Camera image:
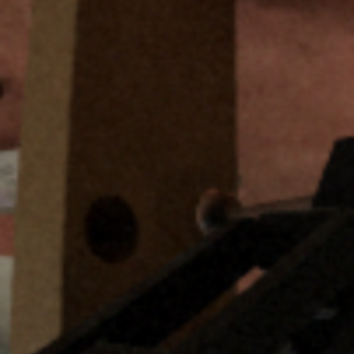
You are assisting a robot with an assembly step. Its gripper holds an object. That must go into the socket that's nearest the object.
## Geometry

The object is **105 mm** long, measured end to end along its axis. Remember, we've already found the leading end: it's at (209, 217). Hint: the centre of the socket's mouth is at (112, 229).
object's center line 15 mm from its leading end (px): (280, 205)
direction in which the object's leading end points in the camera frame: [-0.78, 0.24, 0.59]
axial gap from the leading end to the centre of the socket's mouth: 0.0178 m
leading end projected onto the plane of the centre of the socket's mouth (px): (142, 225)
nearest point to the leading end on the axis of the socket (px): (178, 221)

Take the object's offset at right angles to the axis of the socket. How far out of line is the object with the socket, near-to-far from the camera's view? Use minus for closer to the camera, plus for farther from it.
+7.7 mm

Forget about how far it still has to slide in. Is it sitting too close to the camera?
No
